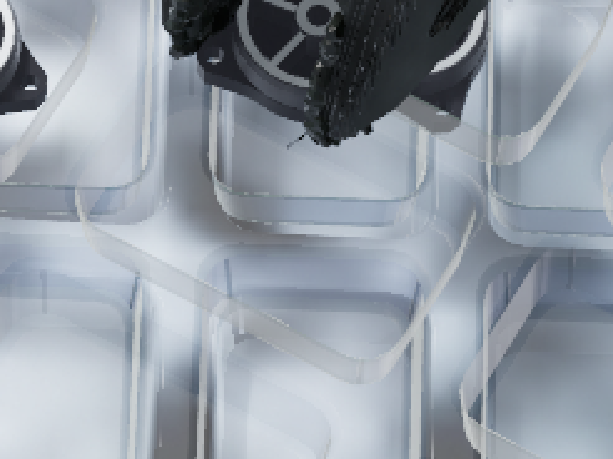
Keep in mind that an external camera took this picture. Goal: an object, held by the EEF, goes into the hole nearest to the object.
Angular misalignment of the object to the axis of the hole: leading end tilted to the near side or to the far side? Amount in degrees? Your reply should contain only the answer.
Far side, 1°
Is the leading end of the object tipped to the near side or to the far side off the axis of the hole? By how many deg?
Far side, 1°
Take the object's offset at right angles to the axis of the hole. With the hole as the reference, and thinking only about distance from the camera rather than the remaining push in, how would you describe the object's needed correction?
Further from the camera
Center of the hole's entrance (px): (276, 198)
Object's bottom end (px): (318, 46)
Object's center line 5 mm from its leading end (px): (318, 23)
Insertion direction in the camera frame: [-0.07, 0.43, 0.90]
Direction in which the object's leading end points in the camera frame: [-0.06, 0.41, 0.91]
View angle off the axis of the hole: 29°
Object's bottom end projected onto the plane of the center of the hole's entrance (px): (308, 207)
